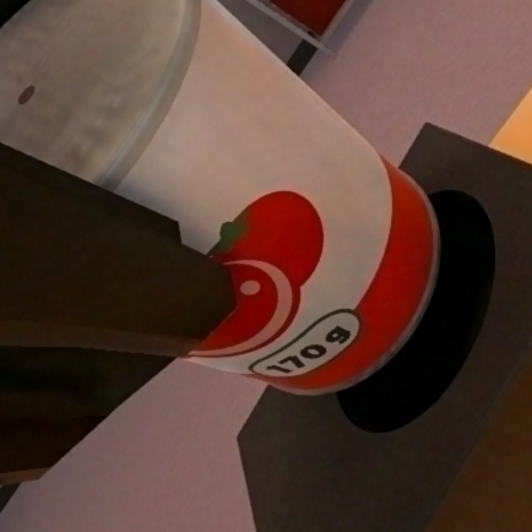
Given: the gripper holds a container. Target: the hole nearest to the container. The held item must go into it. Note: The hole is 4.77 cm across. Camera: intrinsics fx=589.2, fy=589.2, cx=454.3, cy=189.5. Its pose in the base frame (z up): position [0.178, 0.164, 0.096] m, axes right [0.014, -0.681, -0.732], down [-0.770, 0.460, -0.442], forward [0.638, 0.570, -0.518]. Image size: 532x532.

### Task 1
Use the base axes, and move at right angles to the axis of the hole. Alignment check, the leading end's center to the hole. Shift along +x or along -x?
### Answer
-x
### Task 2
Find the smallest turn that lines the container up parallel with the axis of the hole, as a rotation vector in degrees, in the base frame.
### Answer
[-22, 10, 0]
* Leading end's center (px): [334, 270]
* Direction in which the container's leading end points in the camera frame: [0.42, 0.44, 0.79]
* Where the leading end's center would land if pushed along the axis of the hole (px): [388, 294]
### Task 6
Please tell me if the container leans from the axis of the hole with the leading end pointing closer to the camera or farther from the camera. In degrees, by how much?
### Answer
24° farther
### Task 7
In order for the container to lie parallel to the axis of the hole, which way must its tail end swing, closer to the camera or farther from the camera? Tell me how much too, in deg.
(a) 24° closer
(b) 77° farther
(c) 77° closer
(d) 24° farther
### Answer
d
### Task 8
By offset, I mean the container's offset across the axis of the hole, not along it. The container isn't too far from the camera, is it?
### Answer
Yes, it is.
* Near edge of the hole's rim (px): [478, 333]
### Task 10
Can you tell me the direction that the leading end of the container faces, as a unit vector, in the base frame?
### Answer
[0.17, 0.37, -0.91]
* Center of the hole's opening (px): [405, 301]
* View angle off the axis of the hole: 58°
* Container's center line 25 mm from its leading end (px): [240, 217]
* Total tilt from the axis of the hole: 24°
